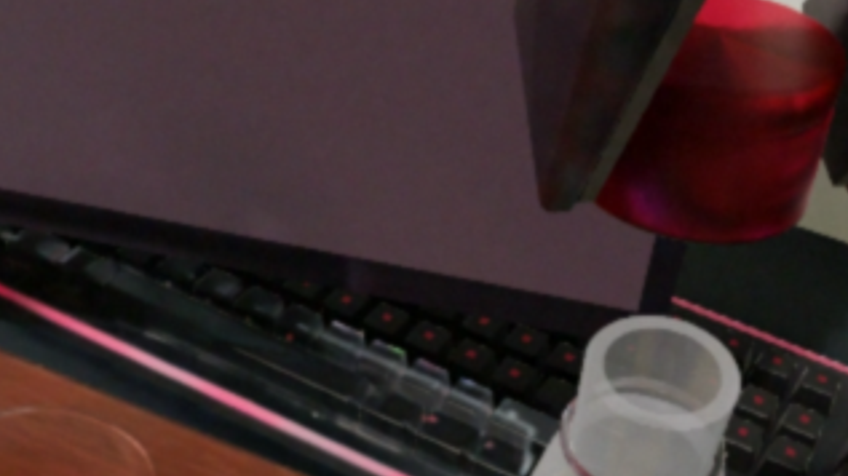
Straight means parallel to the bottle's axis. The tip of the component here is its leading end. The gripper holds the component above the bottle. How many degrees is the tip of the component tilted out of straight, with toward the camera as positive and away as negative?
+4°

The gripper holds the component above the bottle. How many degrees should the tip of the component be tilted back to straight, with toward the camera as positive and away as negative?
-4°

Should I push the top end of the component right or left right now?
Right

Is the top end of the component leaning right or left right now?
Left

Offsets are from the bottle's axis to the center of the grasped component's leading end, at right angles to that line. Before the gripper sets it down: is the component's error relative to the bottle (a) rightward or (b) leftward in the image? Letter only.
b
